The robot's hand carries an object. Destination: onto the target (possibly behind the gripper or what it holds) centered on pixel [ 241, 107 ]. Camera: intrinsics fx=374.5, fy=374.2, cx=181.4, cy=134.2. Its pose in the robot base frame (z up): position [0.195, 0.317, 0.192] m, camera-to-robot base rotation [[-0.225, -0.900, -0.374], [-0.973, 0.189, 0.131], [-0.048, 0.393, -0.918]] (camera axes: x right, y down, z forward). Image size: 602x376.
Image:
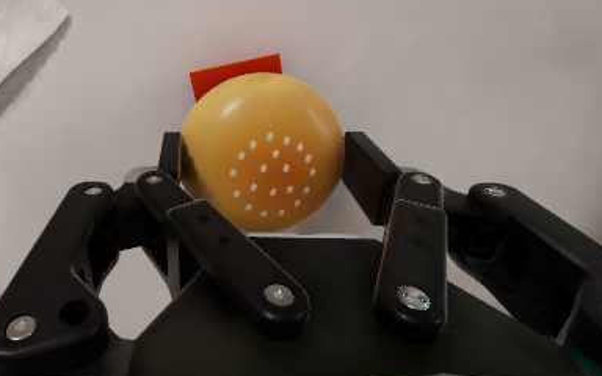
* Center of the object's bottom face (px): (259, 155)
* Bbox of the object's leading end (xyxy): [176, 72, 342, 229]
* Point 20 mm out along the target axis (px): (246, 123)
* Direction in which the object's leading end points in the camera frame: [0.02, -0.26, 0.97]
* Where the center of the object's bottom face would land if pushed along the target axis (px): (256, 148)
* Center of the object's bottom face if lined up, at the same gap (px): (243, 113)
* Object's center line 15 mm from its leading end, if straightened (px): (264, 171)
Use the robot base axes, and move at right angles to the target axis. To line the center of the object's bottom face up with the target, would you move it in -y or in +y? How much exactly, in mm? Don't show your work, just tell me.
+y, 3.5 mm
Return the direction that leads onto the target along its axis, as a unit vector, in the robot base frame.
[0.00, 0.00, -1.00]
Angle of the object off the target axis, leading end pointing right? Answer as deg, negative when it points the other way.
-4
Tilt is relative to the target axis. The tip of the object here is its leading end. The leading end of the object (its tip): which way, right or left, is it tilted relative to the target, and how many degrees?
Left, 4°
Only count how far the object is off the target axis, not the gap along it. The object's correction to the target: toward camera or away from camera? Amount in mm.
Toward camera, 21.6 mm.
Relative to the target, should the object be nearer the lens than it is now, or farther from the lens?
Nearer
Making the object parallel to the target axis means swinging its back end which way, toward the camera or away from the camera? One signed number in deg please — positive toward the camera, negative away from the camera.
-7
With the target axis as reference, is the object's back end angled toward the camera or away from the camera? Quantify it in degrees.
Toward, 7°
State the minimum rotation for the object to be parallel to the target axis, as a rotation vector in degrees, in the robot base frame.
[-4, -8, 0]
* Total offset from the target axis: 21.6 mm
